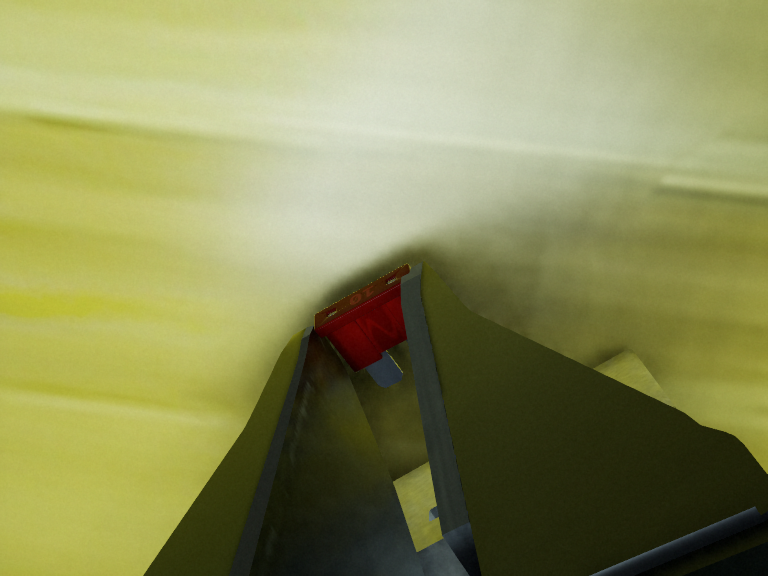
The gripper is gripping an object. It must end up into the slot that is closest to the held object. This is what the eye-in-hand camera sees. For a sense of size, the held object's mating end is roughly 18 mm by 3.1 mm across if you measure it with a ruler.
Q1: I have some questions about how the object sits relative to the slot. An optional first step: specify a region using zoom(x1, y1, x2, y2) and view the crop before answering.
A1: zoom(280, 176, 680, 576)
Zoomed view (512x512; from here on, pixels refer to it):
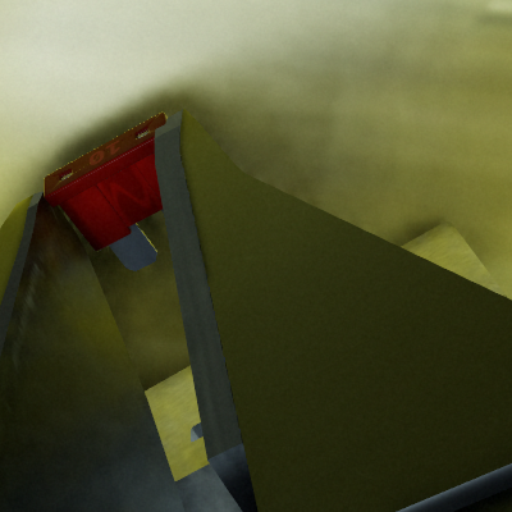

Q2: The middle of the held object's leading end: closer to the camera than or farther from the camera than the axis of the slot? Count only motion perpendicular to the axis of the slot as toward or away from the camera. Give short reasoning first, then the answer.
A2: Leading end at (173,250), slot at (246,404)
Gap along the axis ≈ 23.3 mm
Pushed straight in, it lands at (259,375)
Its miss has a component of 16.4 px farther from the camera
Scale that way ≈ 3.16 px/mm
Offset = 16.4 / 3.16 = 5.2 mm
Answer: Farther

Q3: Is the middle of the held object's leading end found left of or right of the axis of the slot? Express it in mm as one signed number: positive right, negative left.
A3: +4.1

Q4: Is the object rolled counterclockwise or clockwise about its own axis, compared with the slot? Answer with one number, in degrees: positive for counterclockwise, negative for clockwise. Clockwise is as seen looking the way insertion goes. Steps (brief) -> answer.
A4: Across its leading end, its midline runs from (131,272) to (217,228)
Matched to the slot, that would run from (131,273) to (217,227)
So it's rolled about 1° clockwise
Answer: -1

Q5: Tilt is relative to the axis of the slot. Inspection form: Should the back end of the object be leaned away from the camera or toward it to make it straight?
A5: The back end should be leaned 18° away from the camera.

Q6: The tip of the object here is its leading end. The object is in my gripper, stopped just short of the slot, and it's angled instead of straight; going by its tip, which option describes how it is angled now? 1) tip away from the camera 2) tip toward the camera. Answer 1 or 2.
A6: 1

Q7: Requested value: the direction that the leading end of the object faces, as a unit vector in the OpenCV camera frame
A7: [0.51, 0.72, 0.47]

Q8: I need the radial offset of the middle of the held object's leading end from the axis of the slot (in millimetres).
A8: 6.6 mm
